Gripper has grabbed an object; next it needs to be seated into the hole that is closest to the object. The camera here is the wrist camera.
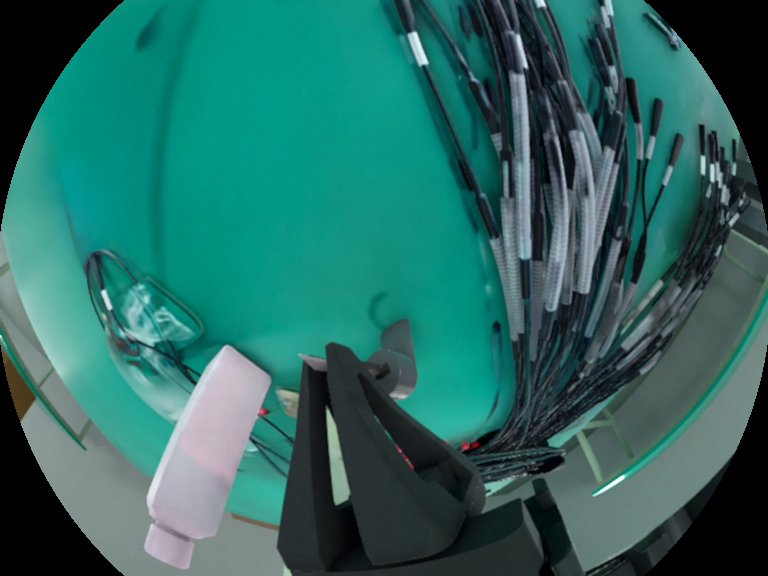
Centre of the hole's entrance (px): (379, 373)
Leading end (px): (374, 372)
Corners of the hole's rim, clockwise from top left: (369, 373), (387, 361), (390, 372), (372, 383)
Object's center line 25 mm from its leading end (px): (350, 368)
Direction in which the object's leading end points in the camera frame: [0.41, 0.33, 0.85]
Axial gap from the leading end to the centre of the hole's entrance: 3.8 mm
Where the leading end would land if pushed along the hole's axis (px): (379, 373)
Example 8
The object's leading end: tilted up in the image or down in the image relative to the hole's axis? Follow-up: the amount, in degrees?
3° up
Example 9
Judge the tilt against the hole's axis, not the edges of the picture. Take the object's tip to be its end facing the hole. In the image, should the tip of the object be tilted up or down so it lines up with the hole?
down
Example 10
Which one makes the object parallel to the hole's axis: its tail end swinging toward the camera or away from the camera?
Away
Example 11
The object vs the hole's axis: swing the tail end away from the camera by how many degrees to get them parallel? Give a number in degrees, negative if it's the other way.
16
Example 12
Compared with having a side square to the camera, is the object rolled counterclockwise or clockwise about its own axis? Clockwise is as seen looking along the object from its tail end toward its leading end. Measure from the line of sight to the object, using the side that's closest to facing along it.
Counterclockwise
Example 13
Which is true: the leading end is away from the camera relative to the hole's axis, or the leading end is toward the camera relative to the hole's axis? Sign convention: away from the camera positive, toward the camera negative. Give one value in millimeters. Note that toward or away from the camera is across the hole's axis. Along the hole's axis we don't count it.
0.4
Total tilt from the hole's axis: 16°
